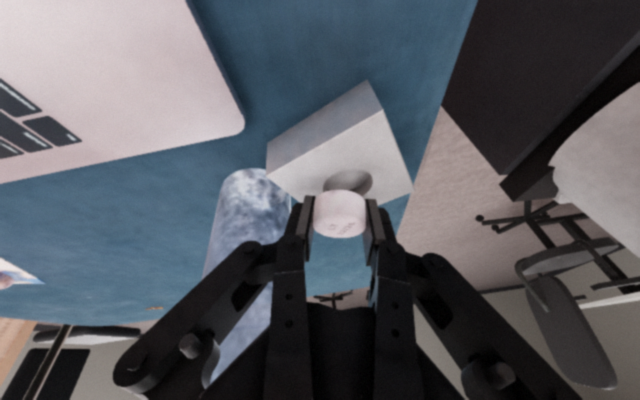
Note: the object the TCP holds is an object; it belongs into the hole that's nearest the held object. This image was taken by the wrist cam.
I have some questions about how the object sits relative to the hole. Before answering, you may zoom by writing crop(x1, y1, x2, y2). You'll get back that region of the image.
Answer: crop(290, 160, 410, 280)
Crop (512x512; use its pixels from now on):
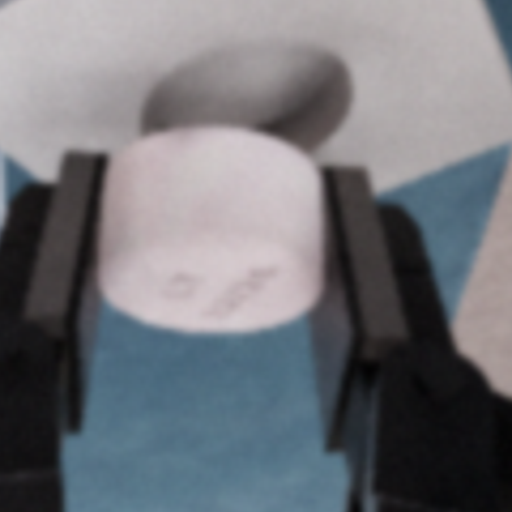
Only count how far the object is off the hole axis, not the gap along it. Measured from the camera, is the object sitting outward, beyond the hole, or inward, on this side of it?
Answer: Inward
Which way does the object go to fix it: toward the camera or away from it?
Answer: Away from the camera, 4.8 mm.
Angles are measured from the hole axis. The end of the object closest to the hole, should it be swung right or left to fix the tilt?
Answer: It should be swung left.
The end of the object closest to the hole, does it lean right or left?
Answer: It leans right.
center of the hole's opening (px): [246, 114]
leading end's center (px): [211, 186]
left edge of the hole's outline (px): [141, 138]
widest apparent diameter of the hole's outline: 218 px
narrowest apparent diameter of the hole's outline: 135 px
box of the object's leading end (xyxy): [105, 125, 320, 235]
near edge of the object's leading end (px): [194, 125]
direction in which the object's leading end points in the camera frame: [0.07, -0.85, 0.52]
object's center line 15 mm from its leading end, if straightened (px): [229, 272]
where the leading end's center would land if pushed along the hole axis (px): [195, 107]
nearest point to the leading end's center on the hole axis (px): [265, 192]
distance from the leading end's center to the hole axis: 9.1 mm
